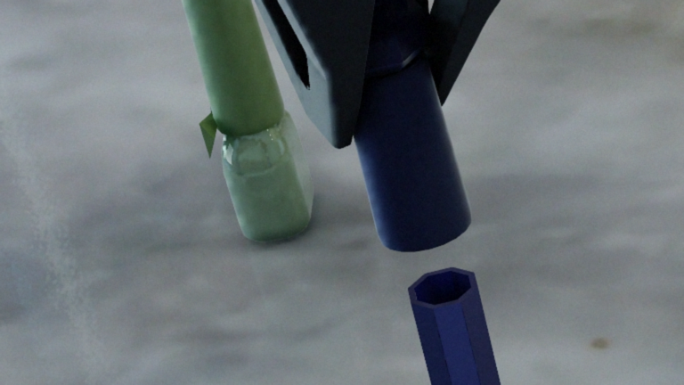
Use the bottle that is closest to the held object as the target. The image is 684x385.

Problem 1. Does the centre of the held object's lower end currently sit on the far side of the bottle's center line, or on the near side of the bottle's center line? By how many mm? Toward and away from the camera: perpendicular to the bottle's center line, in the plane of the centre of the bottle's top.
Far side, 0.5 mm
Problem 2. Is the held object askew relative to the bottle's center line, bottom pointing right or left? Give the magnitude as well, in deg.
0 degrees
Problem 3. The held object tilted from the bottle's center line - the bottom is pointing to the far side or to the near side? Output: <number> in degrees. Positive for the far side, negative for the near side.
-3
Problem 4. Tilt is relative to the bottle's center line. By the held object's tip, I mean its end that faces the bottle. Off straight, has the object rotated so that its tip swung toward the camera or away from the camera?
Toward the camera
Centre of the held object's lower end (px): (425, 227)
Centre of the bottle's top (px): (442, 287)
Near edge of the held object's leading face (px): (431, 249)
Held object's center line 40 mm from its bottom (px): (381, 61)
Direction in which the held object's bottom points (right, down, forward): [0.25, 0.86, 0.44]
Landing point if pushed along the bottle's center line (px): (441, 286)
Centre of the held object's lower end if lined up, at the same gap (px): (426, 228)
